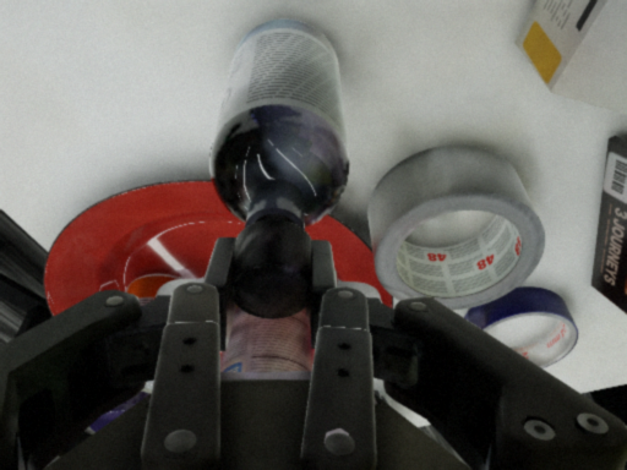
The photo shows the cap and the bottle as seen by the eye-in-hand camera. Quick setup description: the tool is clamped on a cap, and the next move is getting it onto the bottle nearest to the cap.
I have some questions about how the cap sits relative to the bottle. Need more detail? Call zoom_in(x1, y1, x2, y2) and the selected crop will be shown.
zoom_in(180, 130, 390, 340)
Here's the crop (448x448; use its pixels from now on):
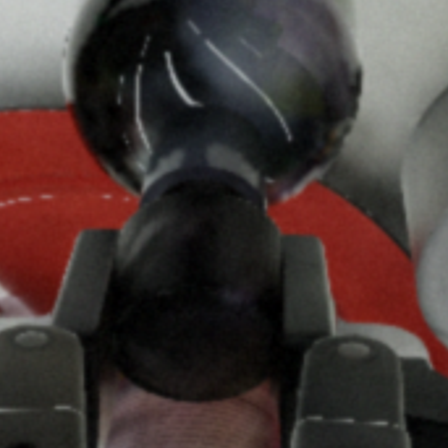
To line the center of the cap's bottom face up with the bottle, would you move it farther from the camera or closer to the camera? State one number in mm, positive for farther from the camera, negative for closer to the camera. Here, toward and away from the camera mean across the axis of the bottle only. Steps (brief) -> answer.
Leading end at (201, 252), bottle at (203, 215)
Gap along the axis ≈ 15.9 mm
Pushed straight on, it lands at (206, 188)
Its miss has a component of 27.2 px closer to the camera
Scale that way ≈ 4.35 px/mm
Offset = 27.2 / 4.35 = 6.3 mm
=> 6.3
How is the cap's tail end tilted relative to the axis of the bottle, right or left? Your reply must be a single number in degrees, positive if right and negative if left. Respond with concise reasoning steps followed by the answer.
Leading end at (201, 252)
20 mm back along its center line: (197, 345)
If it were straight, that would be at (194, 347)
The difference has a component of 2.8 px right
At about 6.88 px/mm, that's 2.8 / 6.88 = 0.4 mm
Its tail end leans asin(0.4 / 20) = 1° that way, so its leading end points left
=> 1
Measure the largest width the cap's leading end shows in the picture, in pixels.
170 px
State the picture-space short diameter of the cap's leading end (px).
122 px
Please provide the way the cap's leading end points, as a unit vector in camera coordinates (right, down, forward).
[-0.03, -0.66, 0.75]
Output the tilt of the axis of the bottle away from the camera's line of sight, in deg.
42 deg
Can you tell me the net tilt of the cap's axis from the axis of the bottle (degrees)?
2 deg
